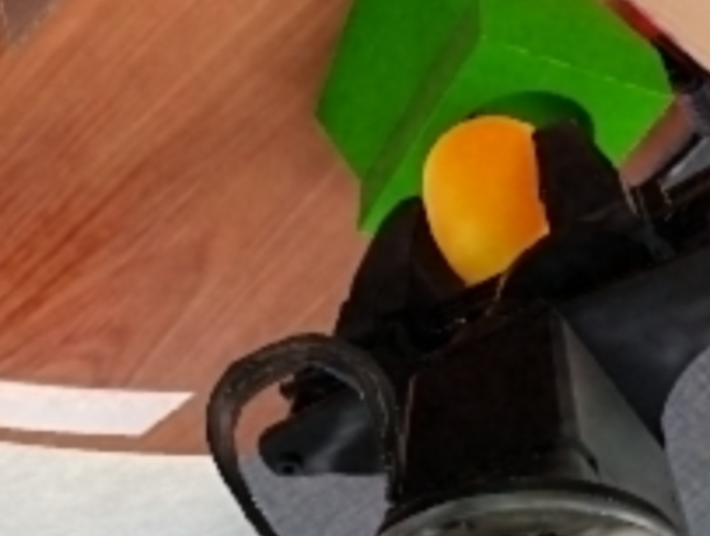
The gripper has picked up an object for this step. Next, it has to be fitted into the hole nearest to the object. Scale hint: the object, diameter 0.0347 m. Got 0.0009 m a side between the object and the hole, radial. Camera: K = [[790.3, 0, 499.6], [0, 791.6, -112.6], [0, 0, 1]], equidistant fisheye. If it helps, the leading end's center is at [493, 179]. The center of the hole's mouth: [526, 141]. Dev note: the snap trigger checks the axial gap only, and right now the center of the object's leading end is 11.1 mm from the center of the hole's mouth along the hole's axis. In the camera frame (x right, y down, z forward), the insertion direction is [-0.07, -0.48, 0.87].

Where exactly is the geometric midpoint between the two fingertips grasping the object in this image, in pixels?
[498, 200]
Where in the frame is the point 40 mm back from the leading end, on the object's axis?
[492, 259]
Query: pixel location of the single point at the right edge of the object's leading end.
[562, 172]
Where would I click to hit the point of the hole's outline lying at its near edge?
[522, 91]
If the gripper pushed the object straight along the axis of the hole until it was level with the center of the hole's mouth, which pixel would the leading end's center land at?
[490, 147]
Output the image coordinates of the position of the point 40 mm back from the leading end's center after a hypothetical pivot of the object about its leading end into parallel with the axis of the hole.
[505, 315]
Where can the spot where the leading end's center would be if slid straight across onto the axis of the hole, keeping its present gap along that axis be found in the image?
[530, 173]
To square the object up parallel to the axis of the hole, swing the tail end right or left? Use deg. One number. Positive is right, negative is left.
1
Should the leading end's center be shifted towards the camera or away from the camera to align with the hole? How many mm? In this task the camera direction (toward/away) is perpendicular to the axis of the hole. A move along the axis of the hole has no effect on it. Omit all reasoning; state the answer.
towards, 1 mm
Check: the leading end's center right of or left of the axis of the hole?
left
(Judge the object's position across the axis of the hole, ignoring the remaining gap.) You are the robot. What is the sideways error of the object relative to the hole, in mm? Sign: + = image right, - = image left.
-9 mm
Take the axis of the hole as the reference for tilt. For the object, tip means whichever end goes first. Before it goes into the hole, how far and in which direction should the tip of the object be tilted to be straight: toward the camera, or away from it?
26° toward the camera
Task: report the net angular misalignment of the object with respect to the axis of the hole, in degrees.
26°
